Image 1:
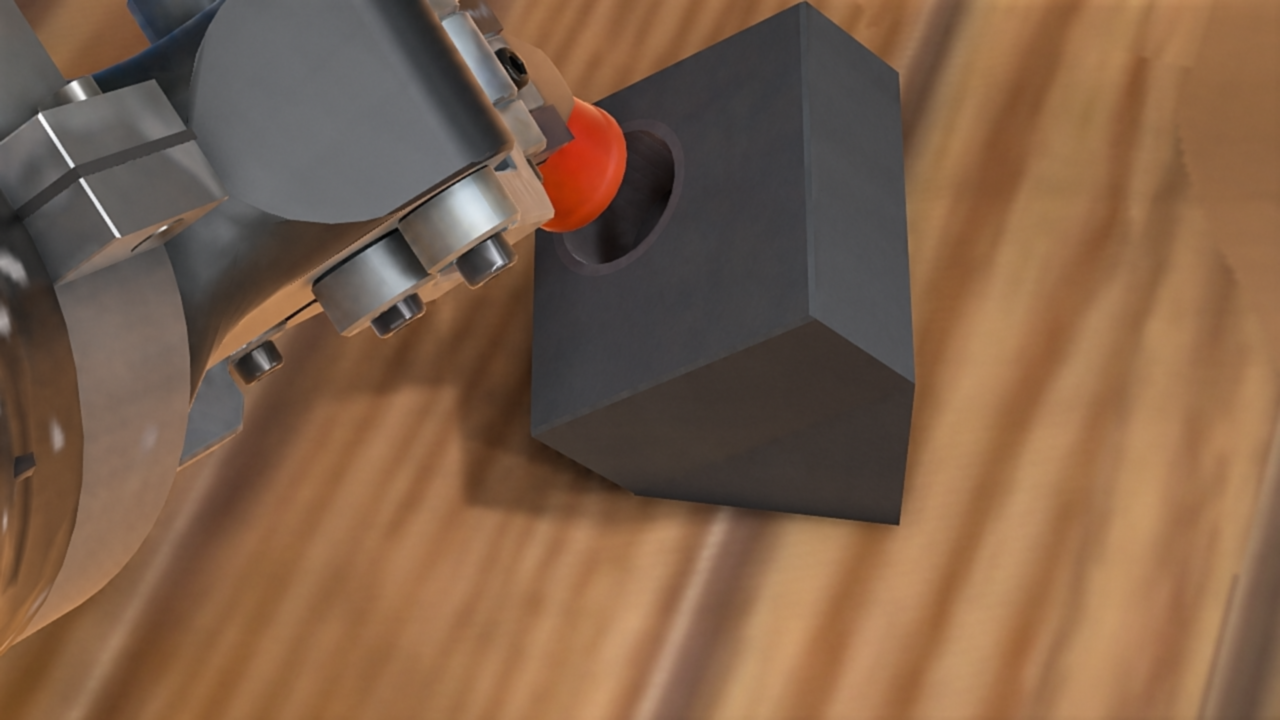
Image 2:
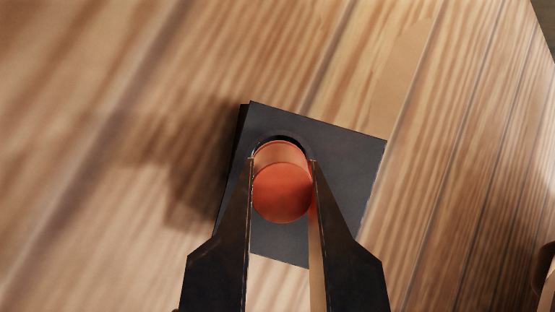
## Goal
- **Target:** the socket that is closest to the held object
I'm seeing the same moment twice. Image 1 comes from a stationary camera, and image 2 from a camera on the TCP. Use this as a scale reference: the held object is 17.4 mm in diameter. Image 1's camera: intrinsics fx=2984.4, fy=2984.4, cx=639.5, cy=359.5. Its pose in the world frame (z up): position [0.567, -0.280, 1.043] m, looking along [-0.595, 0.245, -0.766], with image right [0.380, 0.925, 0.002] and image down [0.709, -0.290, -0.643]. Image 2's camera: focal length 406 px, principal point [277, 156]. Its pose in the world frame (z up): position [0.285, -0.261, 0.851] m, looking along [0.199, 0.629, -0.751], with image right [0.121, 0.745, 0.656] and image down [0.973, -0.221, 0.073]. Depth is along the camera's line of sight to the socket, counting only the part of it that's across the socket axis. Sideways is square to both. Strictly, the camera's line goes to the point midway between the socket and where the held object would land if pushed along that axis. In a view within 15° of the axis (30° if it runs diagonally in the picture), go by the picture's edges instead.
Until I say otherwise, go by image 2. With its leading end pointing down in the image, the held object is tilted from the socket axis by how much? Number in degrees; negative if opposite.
-10
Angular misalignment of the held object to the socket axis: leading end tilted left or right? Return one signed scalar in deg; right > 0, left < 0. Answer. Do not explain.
-2
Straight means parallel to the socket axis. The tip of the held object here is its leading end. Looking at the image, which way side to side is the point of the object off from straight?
Left
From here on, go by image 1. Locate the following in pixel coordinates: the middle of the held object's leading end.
[573, 170]
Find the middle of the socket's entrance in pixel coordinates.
[617, 196]
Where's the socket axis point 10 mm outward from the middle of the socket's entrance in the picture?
[568, 164]
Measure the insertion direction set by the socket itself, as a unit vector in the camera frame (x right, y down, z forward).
[0.64, 0.39, 0.66]
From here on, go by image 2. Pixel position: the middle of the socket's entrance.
[279, 165]
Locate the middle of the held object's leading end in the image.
[278, 167]
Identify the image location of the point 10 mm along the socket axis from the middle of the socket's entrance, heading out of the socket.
[279, 168]
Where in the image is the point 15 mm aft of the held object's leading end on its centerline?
[280, 182]
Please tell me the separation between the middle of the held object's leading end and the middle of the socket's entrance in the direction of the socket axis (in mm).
9
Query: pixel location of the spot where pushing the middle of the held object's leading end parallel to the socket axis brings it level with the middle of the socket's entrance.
[278, 165]
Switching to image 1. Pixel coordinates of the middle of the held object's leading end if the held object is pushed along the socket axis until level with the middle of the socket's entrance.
[615, 197]
